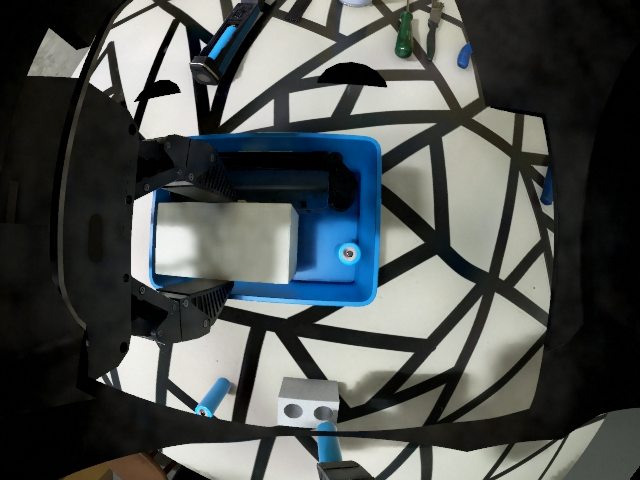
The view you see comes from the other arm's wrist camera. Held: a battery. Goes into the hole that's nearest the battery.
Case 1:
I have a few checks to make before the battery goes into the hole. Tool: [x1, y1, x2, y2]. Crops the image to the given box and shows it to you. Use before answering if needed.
[280, 380, 380, 480]
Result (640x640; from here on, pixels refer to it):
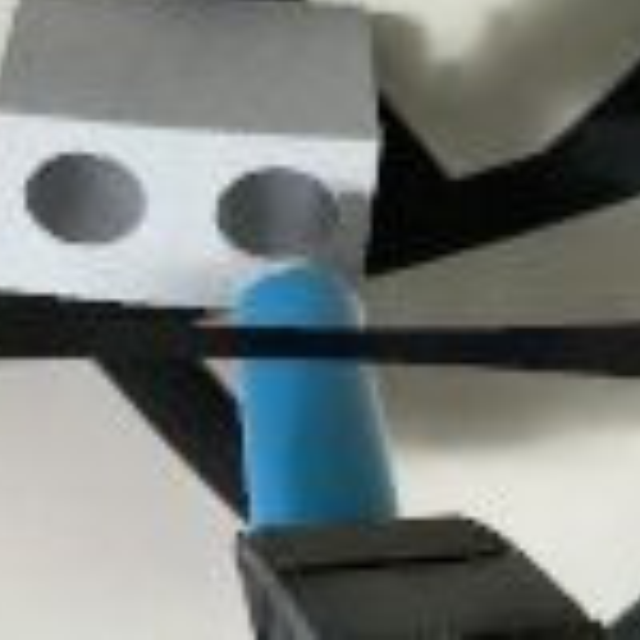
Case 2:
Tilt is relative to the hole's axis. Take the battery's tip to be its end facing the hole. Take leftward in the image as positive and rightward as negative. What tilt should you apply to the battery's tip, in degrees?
-3°
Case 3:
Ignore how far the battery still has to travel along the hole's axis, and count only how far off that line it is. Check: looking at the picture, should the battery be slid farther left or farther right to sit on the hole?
Farther left
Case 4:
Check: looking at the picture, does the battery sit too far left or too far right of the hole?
Too far right
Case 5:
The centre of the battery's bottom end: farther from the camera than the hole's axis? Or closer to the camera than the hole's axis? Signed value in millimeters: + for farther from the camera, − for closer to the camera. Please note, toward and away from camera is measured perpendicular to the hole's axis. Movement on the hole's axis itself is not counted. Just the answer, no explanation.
0.1
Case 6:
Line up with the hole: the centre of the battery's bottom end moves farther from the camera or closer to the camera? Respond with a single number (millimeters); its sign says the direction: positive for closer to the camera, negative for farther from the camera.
0.1
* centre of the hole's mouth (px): (276, 214)
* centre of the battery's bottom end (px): (297, 312)
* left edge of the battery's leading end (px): (233, 315)
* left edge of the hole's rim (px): (214, 215)
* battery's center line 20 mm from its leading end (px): (309, 398)
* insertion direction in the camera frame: [0.00, 0.01, 1.00]
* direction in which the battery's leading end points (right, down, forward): [-0.06, 0.01, 1.00]
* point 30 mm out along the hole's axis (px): (278, 329)
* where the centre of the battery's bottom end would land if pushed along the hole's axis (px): (294, 214)
